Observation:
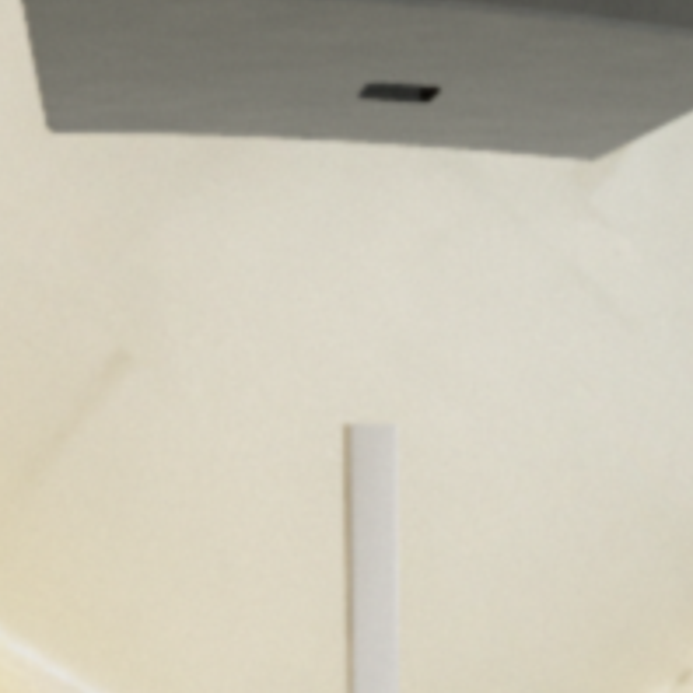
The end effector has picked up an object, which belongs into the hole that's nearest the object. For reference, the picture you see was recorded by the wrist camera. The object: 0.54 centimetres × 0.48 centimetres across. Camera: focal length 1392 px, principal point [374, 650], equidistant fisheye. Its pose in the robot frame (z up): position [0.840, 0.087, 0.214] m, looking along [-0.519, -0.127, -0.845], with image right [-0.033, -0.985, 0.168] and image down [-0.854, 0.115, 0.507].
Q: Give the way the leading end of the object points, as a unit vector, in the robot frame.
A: [0.93, -0.08, -0.37]

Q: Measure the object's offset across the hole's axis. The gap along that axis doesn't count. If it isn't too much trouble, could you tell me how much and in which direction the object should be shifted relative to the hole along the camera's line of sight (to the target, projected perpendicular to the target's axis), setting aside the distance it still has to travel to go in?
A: 7 mm toward the camera

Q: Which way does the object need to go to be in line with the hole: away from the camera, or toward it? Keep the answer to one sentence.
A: It needs to go toward the camera.

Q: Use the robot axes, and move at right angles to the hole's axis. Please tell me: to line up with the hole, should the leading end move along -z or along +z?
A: +z

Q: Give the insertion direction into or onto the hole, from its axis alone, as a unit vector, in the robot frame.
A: [0.92, -0.12, -0.37]

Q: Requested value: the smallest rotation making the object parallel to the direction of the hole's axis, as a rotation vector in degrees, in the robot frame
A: [-1, 0, -2]

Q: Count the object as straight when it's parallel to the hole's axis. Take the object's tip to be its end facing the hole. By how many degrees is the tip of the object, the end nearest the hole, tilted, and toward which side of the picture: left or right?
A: 2° to the left

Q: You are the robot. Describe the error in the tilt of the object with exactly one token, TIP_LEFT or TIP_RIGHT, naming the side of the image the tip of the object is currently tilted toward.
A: TIP_LEFT

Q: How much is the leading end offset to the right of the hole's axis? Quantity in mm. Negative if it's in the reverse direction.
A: -2

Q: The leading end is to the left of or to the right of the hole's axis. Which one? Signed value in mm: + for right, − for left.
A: -2

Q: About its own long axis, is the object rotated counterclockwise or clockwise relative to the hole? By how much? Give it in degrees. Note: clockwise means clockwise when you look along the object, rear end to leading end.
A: Hard to tell from this view: somewhere between 17° clockwise and 16° counterclockwise. A closer look or another angle would help.

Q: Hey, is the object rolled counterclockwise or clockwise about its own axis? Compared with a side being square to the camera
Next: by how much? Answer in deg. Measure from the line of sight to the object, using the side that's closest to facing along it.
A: Unclear from this view: probably between 17° clockwise and 15° counterclockwise. I'd look again from closer, or from another side.
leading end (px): [369, 424]
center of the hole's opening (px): [399, 92]
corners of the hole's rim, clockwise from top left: [368, 82], [444, 87], [428, 103], [355, 98]
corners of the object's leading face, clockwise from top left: [341, 424], [346, 424], [398, 423], [391, 424]
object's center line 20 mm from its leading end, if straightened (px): [365, 611]
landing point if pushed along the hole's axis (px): [377, 108]
